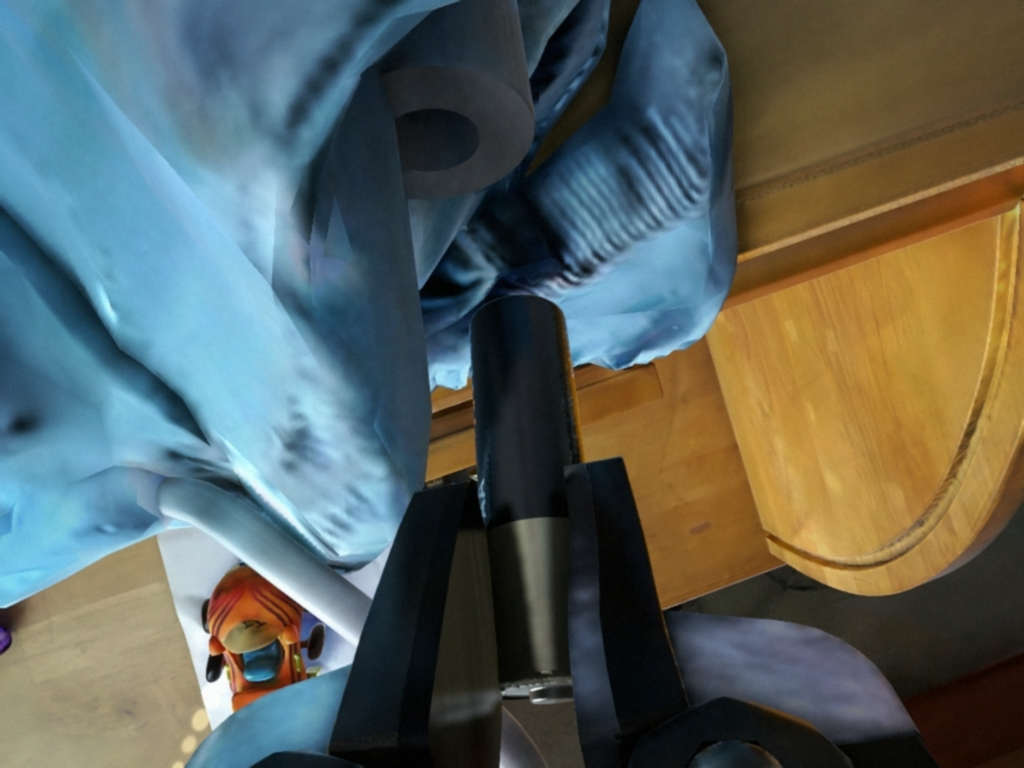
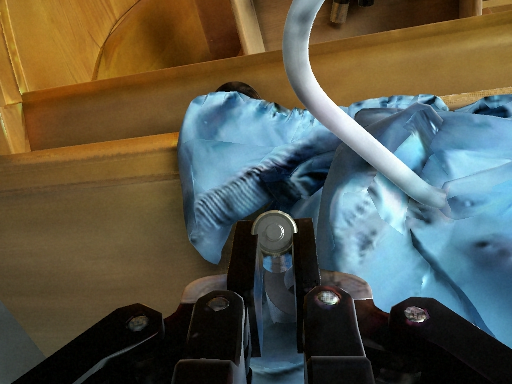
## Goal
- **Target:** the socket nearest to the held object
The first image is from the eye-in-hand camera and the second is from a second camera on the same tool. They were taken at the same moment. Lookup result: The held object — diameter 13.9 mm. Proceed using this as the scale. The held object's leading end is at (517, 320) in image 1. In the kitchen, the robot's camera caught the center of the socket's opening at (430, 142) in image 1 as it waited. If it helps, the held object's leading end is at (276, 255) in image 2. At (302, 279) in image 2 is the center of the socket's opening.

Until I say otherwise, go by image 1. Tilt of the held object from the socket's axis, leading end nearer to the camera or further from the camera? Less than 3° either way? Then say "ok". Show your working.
If it were straight, the held object would be seen about 68° from end-on
It's seen about 55° from end-on
Its back end leans 68 - 55 = 13° nearer to the camera, so its leading end points further from the camera
=> Further
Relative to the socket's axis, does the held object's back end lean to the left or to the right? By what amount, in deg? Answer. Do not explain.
Left, 2°
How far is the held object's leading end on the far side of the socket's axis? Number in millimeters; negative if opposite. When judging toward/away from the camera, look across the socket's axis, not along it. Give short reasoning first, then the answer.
Image 1: leading end at (517, 320), socket at (430, 142)
Image 2: leading end at (276, 255), socket at (302, 279)
Let g be the gap along the axis, d the offset away from image 1's camera, and s the offset to the right in image 1
s ≈ 9.8 mm
In image 1 it looks 25.0 mm out along the axis: 0.81 g + 0.59 d - 0.03 s = 25.0
In image 2 it looks 8.8 mm out along the axis: 0.32 g + 0.95 d + 0.05 s = 8.8
Solving: g = 32.9 mm, d = -2.3 mm
=> -2.3
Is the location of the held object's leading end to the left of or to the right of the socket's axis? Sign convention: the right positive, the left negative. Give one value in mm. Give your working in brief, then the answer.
Leading end at (517, 320), socket at (430, 142)
Gap along the axis ≈ 33.0 mm
Pushed straight in, it lands at (491, 126)
Its miss has a component of 61.8 px to the right
Scale that way ≈ 6.31 px/mm
Offset = 61.8 / 6.31 = 9.8 mm
=> 9.8
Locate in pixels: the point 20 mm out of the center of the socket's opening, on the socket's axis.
(442, 254)
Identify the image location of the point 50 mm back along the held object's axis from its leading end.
(553, 701)
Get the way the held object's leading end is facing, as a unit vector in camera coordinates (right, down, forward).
[-0.08, -0.86, 0.50]
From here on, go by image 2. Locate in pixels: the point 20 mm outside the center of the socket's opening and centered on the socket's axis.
(302, 263)
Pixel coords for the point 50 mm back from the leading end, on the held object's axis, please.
(274, 231)
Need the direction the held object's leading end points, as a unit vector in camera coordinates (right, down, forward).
[0.06, 0.26, 0.96]
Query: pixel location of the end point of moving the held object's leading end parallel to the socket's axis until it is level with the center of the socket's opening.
(279, 282)
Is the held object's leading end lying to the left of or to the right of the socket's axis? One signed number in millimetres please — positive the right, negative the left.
-10.0
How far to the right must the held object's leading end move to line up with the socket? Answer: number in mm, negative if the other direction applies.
10.0
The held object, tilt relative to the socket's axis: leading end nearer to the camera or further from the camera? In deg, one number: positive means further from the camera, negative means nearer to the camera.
14
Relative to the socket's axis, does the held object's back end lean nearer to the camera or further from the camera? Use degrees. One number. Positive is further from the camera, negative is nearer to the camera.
-14
